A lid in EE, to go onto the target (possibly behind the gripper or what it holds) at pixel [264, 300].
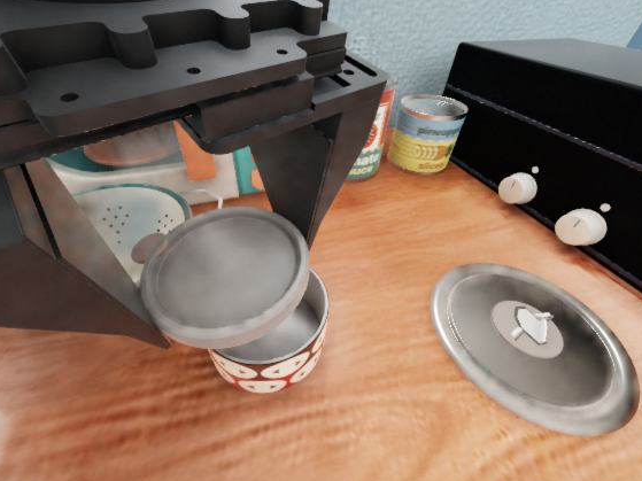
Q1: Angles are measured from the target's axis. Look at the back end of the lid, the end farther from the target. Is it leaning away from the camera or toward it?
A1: Toward it
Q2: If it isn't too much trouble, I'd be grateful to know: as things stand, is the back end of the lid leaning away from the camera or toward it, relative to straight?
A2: Toward
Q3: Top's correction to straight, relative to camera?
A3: 2° away from the camera.
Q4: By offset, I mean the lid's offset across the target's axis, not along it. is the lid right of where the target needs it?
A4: no
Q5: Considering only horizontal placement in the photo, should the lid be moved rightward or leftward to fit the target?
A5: It should be moved rightward.
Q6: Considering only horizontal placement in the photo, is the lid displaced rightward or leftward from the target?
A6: It's displaced leftward.
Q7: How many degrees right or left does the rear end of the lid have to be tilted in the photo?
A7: 4° right.
